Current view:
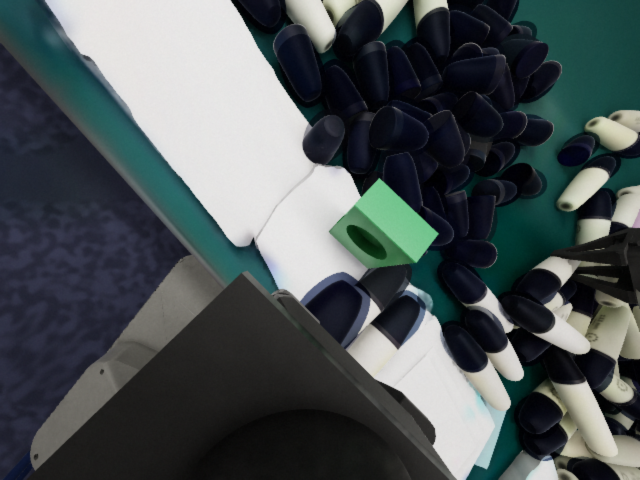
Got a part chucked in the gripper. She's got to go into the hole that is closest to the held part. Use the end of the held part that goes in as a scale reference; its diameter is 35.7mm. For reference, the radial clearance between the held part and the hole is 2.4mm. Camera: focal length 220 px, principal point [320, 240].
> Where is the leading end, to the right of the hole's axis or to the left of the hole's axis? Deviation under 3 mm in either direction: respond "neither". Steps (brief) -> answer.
Leading end at [356, 283], hole at [365, 242]
Gap along the axis ≈ 34.8 mm
Pushed straight in, it lands at [386, 246]
Its miss has a component of 18.5 px to the right
Scale that way ≈ 1.32 px/mm
Offset = 18.5 / 1.32 = 14.0 mm
Answer: right
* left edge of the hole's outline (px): [346, 227]
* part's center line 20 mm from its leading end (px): [337, 305]
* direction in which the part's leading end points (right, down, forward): [0.67, -0.70, 0.26]
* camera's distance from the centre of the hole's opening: 18.5 cm
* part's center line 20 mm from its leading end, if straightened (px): [337, 305]
